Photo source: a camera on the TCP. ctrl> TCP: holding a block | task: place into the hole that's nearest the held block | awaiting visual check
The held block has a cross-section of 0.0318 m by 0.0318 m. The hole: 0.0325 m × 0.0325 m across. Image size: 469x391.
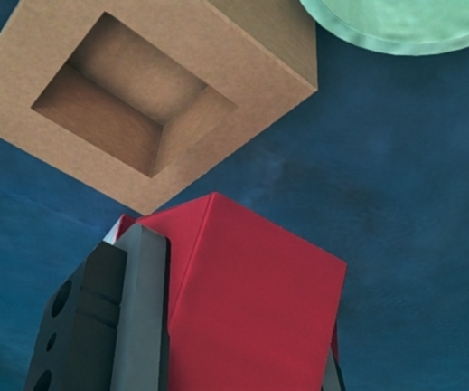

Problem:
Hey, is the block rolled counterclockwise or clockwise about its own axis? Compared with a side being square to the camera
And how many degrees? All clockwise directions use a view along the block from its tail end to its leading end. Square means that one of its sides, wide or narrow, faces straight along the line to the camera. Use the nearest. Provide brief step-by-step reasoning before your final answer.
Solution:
Across its leading end, its midline runs from [170, 205] to [294, 269]
Square to the camera, that would run from [160, 216] to [312, 262]
So it's rolled about 30° clockwise
Answer: clockwise, 30°
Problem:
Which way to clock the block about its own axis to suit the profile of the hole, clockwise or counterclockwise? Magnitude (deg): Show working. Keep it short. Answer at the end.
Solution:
Across its leading end, its midline runs from [170, 205] to [294, 269]
Matched to the hole, that would run from [172, 204] to [291, 269]
So it's rolled about 3° counterclockwise
Answer: clockwise, 3°
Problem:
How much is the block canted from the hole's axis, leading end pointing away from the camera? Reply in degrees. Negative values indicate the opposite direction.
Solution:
-17
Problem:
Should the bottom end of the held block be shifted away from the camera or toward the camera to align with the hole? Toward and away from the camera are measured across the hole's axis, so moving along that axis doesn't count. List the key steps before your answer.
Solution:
Leading end at [235, 239], hole at [131, 107]
Gap along the axis ≈ 22.6 mm
Pushed straight in, it lands at [242, 157]
Its miss has a component of 28.6 px away from the camera
Scale that way ≈ 3.23 px/mm
Offset = 28.6 / 3.23 = 8.9 mm
Answer: toward
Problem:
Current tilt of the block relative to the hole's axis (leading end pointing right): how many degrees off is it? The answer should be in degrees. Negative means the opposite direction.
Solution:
9
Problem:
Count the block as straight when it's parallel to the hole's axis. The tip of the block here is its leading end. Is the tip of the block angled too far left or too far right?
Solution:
Too far right
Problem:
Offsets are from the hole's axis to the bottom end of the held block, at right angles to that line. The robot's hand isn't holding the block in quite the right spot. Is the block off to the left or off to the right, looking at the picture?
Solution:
It's off to the right.
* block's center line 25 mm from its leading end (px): [199, 363]
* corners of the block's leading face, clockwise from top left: [135, 217], [214, 189], [349, 263], [250, 273]
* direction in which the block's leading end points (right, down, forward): [0.29, -0.88, 0.37]
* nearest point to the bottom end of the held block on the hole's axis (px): [108, 189]
